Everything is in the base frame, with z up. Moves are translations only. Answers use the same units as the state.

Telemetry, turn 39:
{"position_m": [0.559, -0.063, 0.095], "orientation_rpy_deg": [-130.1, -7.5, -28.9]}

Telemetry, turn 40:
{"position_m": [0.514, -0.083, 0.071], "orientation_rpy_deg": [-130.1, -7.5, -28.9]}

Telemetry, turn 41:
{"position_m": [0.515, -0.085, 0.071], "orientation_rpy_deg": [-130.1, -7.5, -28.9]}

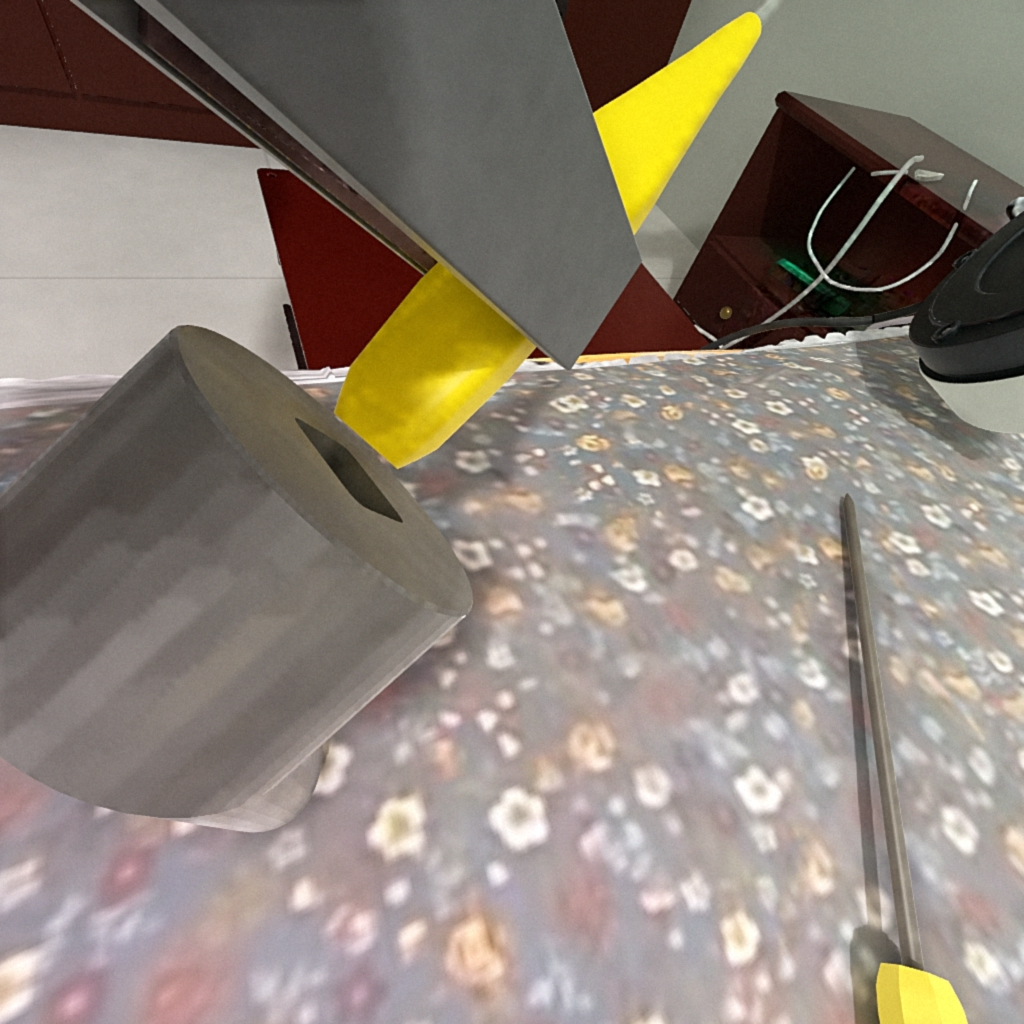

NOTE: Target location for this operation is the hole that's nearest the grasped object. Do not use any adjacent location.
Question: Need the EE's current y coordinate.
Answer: -0.085 m

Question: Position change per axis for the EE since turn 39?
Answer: [-0.044, -0.022, -0.024]
